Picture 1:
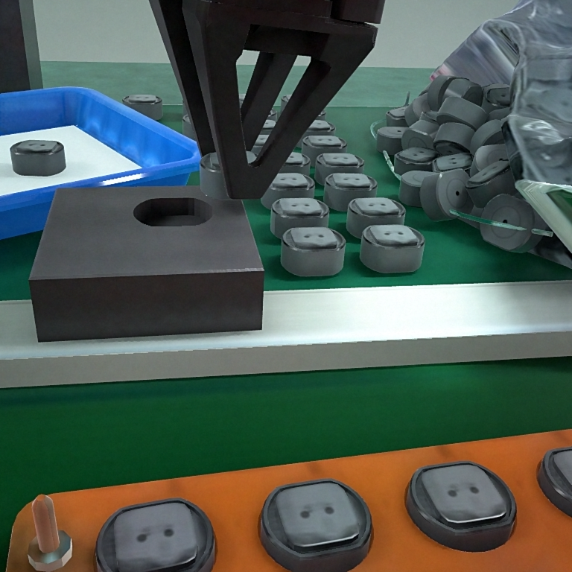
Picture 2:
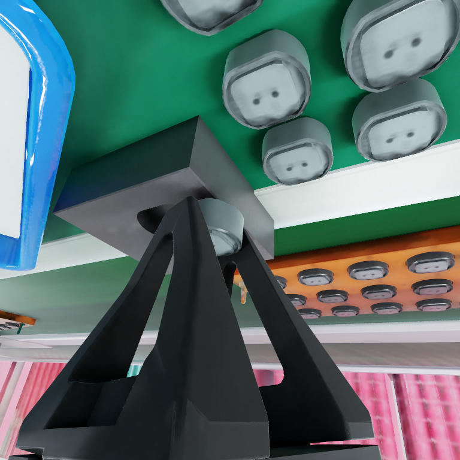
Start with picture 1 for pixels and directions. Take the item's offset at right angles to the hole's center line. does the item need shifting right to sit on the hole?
no

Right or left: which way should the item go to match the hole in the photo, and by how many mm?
Left, 24.9 mm

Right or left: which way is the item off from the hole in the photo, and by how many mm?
Right, 24.9 mm

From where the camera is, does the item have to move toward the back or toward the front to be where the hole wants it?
front
